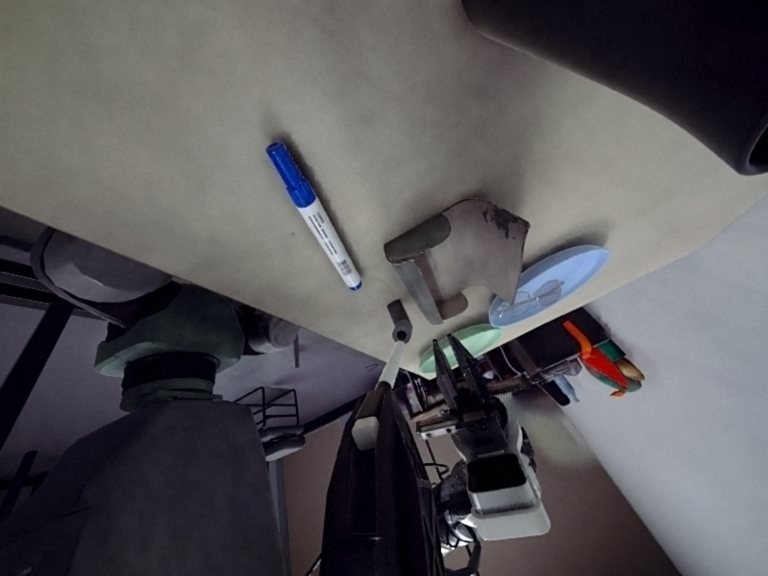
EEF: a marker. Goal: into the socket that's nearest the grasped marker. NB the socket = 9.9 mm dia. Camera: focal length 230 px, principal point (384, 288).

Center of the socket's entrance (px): (401, 335)
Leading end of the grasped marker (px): (401, 343)
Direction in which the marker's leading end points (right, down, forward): [0.21, -0.14, 0.97]
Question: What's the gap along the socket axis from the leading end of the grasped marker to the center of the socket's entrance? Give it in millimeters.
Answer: Unclear at this size: roughly 8 to 32 mm. A closer look would help.
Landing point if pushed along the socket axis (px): (403, 336)
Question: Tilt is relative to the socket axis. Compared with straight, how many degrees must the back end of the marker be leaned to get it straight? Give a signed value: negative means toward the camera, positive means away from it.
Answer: -5°
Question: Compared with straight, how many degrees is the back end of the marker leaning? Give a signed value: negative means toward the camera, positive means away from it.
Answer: +5°
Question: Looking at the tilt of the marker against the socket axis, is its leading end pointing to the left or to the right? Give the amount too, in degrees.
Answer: 1 degree right
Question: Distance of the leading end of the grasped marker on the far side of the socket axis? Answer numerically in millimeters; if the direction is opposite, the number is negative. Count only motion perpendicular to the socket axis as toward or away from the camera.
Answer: 0.3
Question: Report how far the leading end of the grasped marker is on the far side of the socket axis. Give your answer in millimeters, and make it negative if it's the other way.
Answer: 0.3
